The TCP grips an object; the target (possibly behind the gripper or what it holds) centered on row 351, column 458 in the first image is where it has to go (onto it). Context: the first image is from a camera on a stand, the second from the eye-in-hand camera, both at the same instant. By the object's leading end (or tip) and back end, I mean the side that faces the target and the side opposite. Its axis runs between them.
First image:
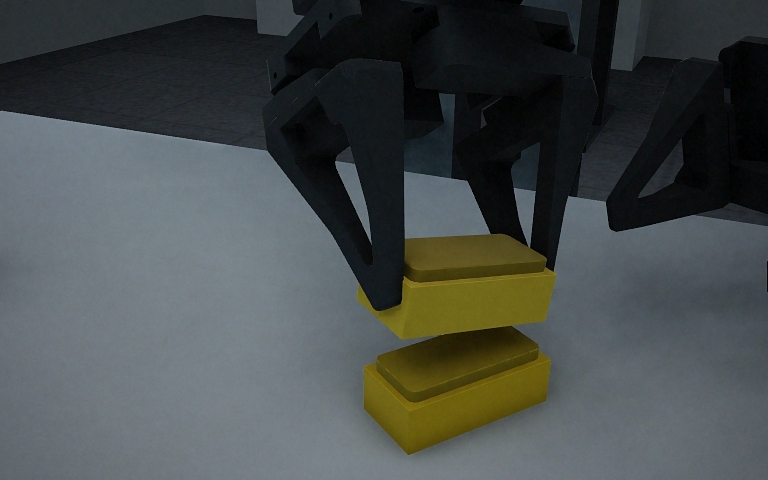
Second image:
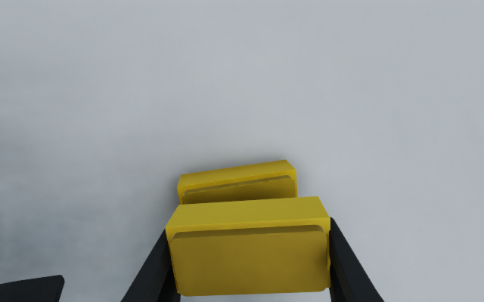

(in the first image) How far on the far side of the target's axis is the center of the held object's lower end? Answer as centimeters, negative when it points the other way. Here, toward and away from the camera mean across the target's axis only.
+0.17
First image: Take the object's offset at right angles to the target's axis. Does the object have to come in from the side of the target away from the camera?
Yes
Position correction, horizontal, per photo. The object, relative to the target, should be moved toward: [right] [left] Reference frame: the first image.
Right
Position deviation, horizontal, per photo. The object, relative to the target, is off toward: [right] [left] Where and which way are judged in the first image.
Left
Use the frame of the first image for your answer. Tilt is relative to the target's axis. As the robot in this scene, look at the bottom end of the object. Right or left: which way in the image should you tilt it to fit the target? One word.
right
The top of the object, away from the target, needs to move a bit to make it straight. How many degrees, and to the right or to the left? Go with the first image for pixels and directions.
7.9° to the left
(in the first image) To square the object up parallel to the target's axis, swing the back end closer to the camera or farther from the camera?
closer
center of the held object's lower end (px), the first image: (452, 310)
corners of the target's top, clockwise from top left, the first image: (371, 356), (498, 315), (544, 347), (411, 393)
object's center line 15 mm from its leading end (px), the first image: (459, 272)
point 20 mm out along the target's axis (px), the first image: (461, 304)
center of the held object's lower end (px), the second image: (250, 231)
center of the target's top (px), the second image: (241, 209)
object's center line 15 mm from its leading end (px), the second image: (249, 251)
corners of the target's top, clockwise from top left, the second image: (180, 193), (295, 176), (298, 223), (189, 240)
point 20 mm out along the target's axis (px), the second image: (247, 229)
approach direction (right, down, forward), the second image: [-0.12, -0.25, 0.96]
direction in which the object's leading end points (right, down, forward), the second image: [0.05, -0.26, 0.96]
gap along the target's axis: 1.63 cm
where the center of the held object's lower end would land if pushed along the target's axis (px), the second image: (245, 214)
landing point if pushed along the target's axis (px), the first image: (450, 348)
